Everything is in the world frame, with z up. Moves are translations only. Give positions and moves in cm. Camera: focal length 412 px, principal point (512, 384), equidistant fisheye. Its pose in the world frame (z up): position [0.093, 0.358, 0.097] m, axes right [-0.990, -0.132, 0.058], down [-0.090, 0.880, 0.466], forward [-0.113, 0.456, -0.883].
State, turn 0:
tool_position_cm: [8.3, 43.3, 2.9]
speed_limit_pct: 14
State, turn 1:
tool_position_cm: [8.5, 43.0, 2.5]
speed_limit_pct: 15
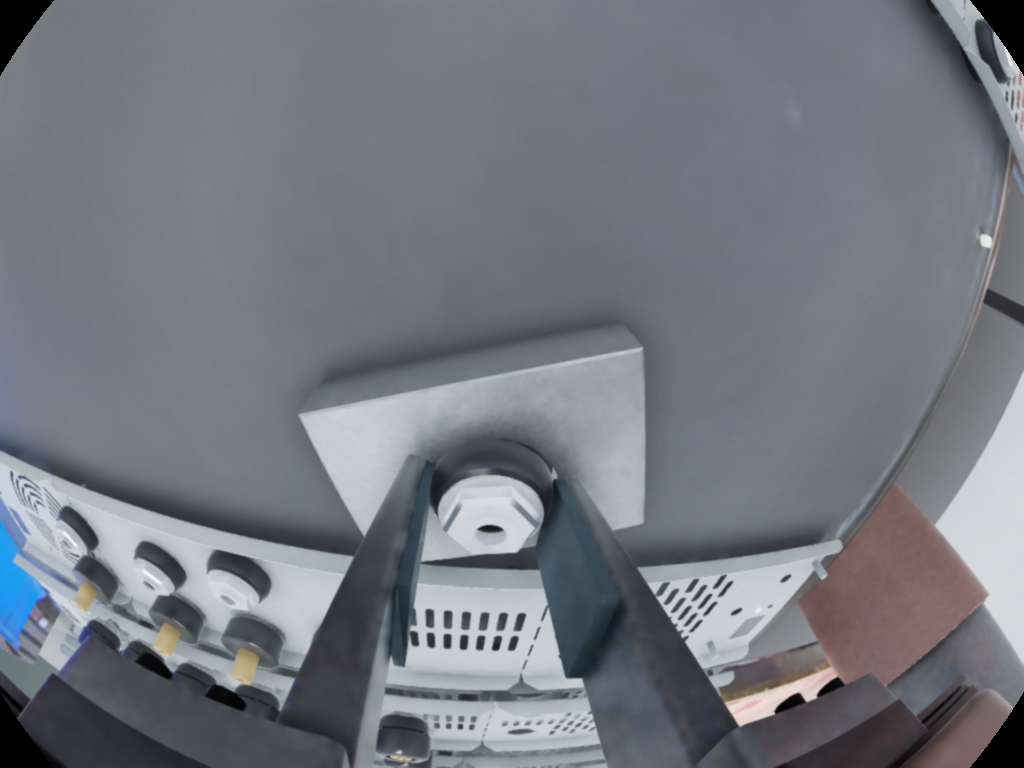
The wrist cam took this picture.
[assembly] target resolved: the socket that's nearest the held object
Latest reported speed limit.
15%
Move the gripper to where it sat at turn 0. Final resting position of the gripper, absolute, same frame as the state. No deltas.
[8.3, 43.3, 2.9]
